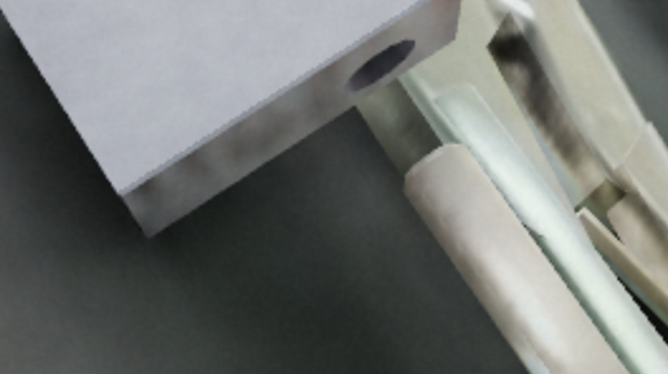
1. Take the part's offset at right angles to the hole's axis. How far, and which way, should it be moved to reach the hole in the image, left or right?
2 mm right
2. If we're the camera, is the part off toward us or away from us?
away from us
